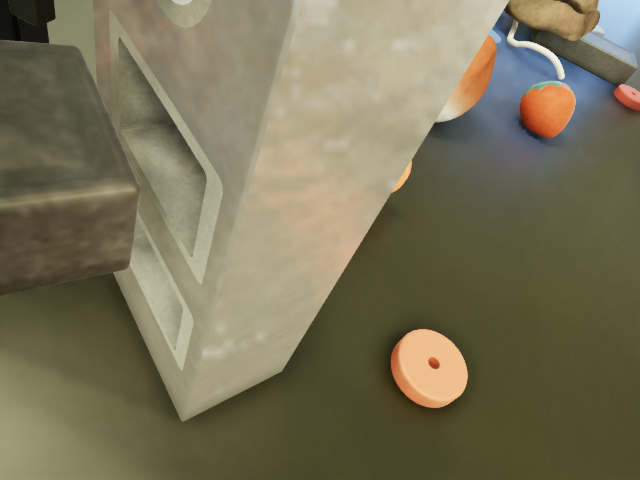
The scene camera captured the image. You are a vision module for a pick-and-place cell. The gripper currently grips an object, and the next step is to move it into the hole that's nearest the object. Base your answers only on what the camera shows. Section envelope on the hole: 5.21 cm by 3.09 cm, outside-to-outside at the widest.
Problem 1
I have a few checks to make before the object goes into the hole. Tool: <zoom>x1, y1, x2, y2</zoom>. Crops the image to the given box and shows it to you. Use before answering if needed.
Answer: <zoom>0, 0, 360, 360</zoom>
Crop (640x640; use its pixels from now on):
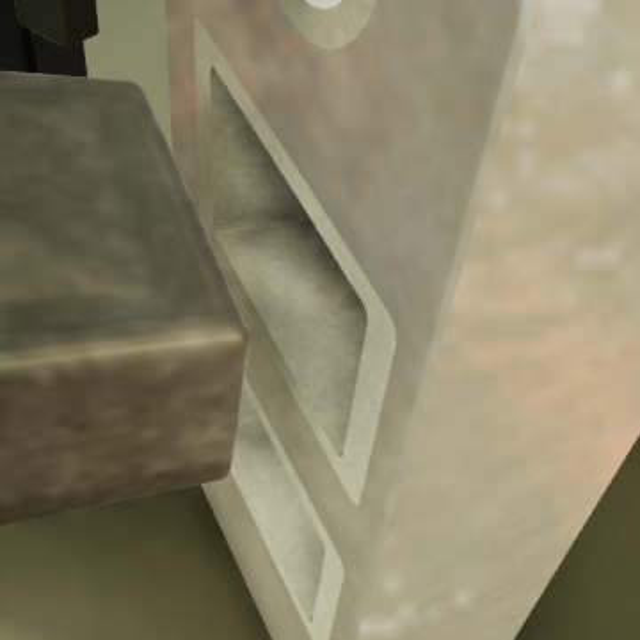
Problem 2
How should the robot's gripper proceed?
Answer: Swing the object's rear end 6° toward the bottom of the picture, pivoting on its leading end. Move the object 0.21 cm to the near side. Then slide it straight in.
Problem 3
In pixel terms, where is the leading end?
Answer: (188, 278)
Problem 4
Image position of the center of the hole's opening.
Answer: (276, 262)
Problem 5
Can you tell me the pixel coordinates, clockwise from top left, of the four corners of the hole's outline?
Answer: (210, 59), (369, 311), (341, 463), (211, 229)
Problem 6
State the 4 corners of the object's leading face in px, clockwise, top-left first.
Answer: (143, 75), (259, 336), (233, 482), (139, 238)
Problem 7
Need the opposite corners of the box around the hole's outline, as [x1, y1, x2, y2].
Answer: [210, 59, 369, 463]
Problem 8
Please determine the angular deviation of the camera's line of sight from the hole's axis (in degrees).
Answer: 72
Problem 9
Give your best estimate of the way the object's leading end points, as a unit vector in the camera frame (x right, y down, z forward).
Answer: [0.79, -0.17, 0.59]
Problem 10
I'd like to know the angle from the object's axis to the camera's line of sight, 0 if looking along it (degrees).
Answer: 77
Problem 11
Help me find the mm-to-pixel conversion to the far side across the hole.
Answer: 2.2
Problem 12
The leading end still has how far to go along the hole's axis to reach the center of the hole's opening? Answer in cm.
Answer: 1.17 cm
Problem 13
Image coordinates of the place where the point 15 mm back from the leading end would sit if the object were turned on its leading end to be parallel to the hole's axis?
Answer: (65, 298)
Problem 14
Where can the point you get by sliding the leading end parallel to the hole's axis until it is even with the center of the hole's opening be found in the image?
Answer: (272, 264)
